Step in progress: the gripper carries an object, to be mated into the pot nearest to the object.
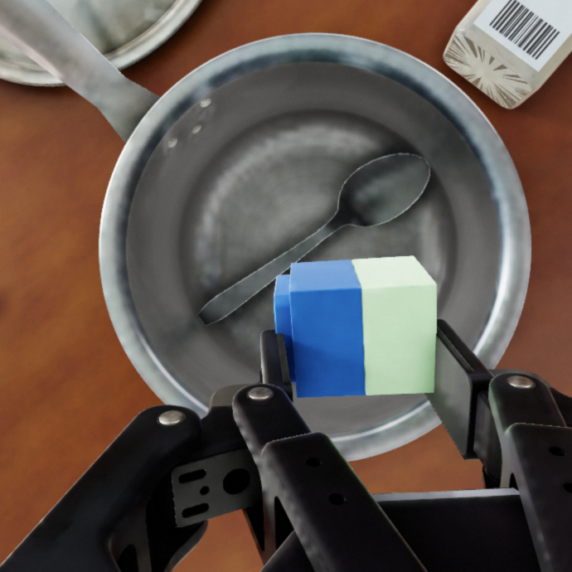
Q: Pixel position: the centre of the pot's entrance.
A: (301, 249)

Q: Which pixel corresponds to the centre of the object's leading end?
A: (353, 305)

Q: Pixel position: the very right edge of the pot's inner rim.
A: (510, 249)

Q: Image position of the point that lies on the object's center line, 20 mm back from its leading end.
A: (359, 328)

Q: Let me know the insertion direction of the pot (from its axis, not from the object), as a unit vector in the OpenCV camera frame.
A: [0.16, -0.01, 0.99]

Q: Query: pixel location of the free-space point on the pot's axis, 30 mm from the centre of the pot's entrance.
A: (294, 249)

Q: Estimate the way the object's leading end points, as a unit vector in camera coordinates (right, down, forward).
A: [0.08, -0.23, 0.97]

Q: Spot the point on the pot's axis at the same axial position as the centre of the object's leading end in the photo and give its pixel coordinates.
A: (297, 249)

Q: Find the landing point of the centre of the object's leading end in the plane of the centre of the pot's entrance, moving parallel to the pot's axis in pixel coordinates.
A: (353, 300)

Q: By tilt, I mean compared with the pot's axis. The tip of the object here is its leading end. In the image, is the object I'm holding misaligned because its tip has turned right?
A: No

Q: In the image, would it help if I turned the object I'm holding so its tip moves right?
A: Yes

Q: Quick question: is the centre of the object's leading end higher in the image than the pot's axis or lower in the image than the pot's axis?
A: lower

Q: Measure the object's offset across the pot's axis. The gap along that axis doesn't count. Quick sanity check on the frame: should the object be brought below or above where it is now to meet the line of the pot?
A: Above

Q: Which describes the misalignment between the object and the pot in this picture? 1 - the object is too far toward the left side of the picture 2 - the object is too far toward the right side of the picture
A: 2

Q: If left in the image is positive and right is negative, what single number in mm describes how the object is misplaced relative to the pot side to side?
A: -18.2 mm

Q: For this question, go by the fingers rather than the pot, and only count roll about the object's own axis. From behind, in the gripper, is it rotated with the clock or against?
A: against

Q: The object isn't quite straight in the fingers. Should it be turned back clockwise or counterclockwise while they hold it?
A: It should be turned back clockwise, 2 degrees.

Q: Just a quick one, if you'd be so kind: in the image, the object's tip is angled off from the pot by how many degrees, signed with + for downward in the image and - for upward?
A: -13°

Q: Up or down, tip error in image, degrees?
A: Up 13°

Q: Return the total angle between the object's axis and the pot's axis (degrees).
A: 14
